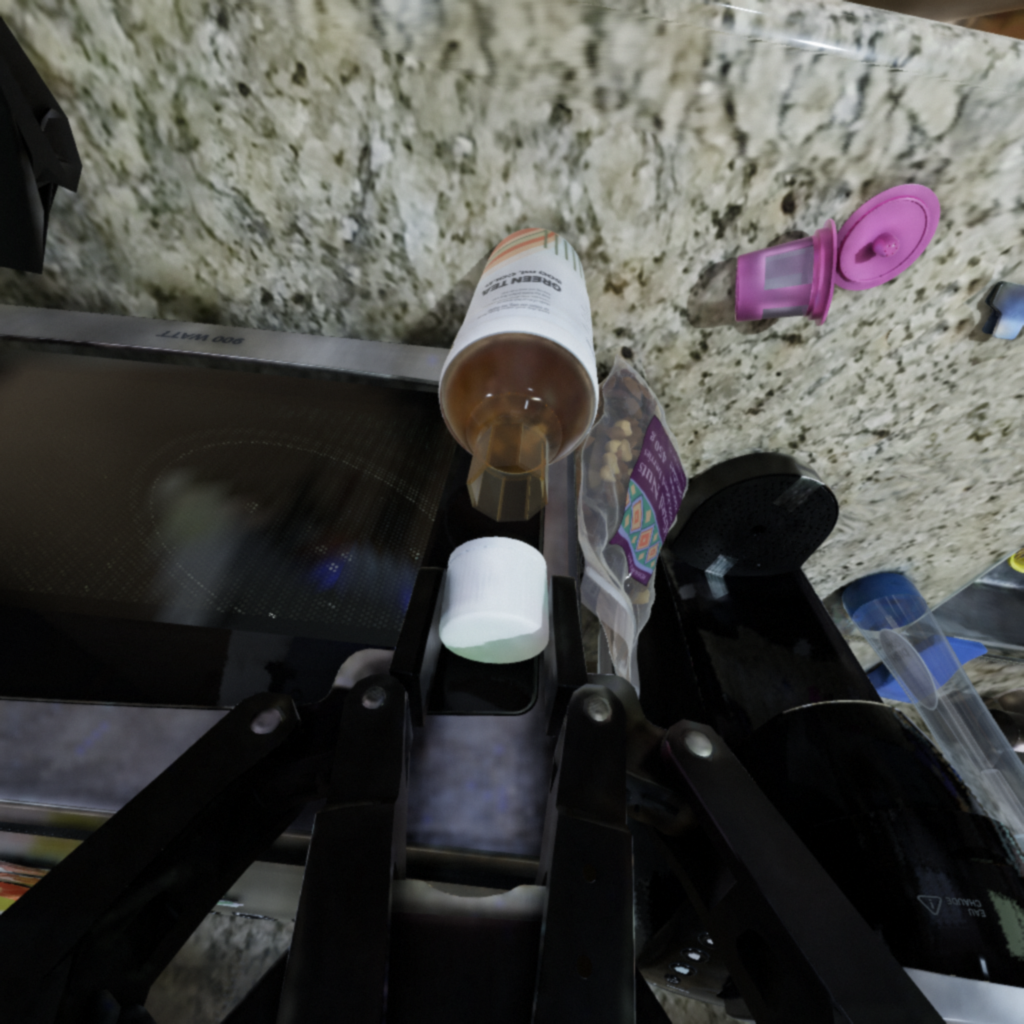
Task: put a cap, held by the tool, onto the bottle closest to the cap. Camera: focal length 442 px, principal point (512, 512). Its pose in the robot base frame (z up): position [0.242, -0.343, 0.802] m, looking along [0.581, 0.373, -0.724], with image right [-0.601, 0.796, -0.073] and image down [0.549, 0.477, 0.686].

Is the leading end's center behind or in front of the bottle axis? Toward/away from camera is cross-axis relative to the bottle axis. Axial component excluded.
Behind
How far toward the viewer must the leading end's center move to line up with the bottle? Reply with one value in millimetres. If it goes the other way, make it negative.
16
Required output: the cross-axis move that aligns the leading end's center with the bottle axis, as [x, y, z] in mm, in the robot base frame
[-13.7, -7.9, 0.0]
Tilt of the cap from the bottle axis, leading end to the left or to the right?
Left
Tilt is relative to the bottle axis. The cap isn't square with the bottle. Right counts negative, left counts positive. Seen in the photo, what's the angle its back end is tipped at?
-2°
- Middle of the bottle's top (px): (507, 493)
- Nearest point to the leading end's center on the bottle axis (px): (502, 531)
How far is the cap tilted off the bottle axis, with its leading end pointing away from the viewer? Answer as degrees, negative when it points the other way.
-5
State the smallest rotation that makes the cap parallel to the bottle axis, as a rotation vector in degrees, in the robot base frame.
[4, -3, 0]
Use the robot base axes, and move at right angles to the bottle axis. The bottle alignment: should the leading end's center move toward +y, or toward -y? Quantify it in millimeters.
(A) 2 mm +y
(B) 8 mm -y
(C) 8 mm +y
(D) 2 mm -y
B
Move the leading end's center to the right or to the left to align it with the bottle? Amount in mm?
0 mm
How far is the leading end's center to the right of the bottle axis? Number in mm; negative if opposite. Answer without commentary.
0
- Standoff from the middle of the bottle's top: 16 mm
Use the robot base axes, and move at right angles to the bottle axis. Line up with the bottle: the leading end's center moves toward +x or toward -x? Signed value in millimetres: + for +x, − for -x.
-14
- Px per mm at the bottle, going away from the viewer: 2.4
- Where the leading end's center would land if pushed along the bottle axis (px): (502, 528)
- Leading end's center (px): (497, 567)
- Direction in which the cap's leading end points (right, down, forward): [0.05, -0.75, 0.66]
